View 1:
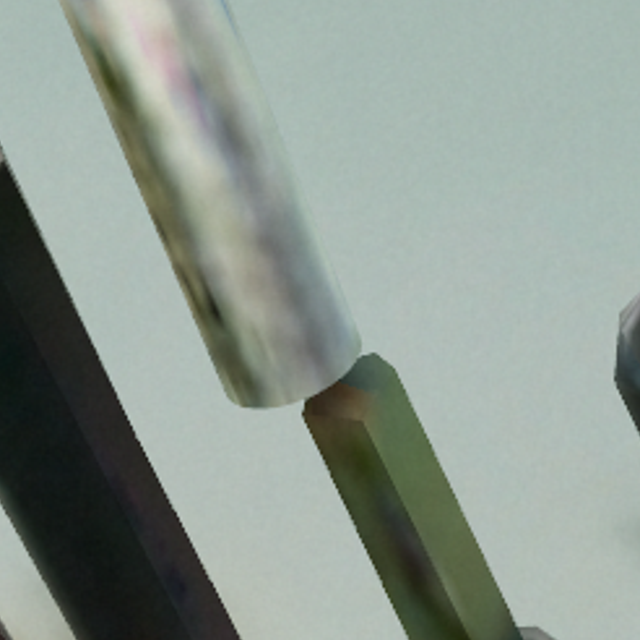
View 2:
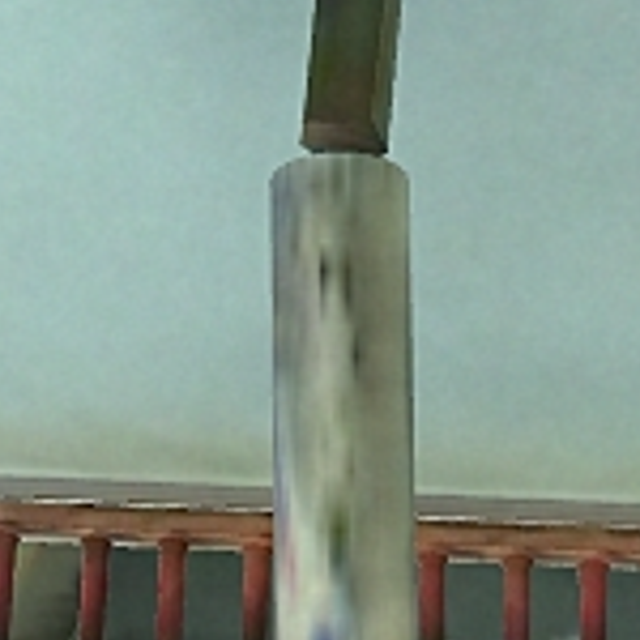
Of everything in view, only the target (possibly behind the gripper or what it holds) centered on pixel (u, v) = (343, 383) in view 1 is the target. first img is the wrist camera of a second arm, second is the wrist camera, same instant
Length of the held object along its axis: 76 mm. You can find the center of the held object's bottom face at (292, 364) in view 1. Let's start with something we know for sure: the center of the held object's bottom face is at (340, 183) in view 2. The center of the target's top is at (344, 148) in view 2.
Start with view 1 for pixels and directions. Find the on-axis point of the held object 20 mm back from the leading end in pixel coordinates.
(211, 167)
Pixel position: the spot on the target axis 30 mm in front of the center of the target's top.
(214, 116)
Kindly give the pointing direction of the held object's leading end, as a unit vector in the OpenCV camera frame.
[0.39, 0.74, 0.55]
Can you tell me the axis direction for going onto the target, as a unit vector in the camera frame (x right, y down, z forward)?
[0.42, 0.64, 0.64]
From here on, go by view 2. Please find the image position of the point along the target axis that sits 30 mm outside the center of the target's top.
(324, 457)
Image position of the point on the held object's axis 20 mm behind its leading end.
(343, 405)
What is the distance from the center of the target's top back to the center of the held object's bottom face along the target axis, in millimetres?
6
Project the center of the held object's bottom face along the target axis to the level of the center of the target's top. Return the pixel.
(343, 124)
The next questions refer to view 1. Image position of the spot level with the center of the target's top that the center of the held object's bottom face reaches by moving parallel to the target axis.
(316, 413)
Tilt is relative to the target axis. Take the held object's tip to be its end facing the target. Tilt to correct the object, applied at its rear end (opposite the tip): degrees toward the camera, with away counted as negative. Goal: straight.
7°
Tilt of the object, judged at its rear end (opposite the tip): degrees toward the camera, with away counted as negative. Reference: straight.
-7°
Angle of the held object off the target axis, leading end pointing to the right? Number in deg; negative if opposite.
-4
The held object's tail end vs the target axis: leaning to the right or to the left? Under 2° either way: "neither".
right
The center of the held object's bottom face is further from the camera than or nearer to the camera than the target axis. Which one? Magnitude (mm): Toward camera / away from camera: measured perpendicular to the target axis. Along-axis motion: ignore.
2 mm nearer
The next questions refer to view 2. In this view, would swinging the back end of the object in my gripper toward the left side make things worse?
No
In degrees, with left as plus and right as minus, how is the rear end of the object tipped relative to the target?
-4°
